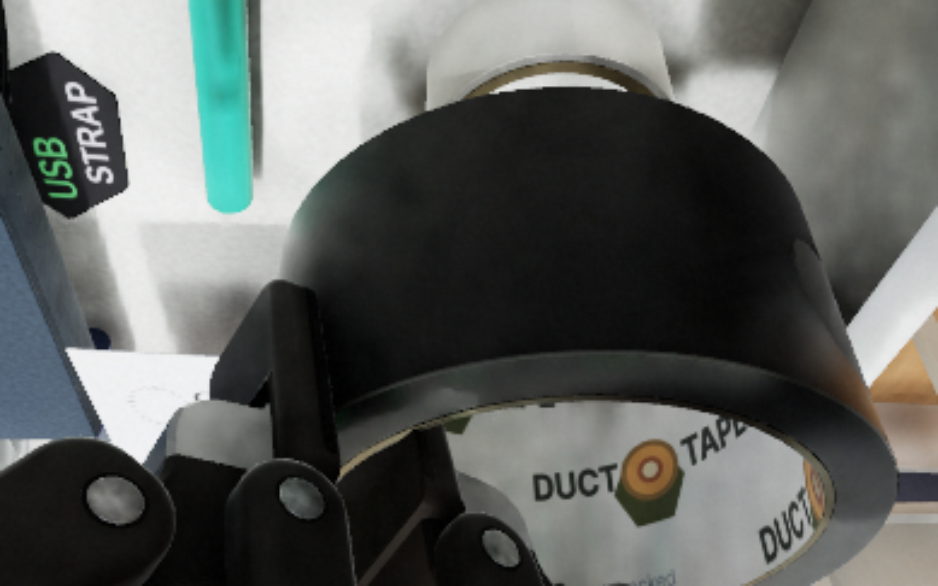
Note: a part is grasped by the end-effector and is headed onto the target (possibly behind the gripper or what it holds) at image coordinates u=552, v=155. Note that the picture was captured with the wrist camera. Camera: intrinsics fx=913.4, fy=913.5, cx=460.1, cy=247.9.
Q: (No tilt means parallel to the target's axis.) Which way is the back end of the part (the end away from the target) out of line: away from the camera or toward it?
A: Toward it
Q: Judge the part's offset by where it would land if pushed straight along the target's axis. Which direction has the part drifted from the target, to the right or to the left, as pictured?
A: It has drifted to the left.
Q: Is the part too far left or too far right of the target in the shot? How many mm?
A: Left, 4.8 mm
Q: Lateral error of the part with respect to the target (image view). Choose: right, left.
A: Left
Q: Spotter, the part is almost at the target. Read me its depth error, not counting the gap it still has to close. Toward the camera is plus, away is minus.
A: -14.2 mm
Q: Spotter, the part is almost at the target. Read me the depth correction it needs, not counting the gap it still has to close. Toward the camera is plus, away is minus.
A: +14.2 mm
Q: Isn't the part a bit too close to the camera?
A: No
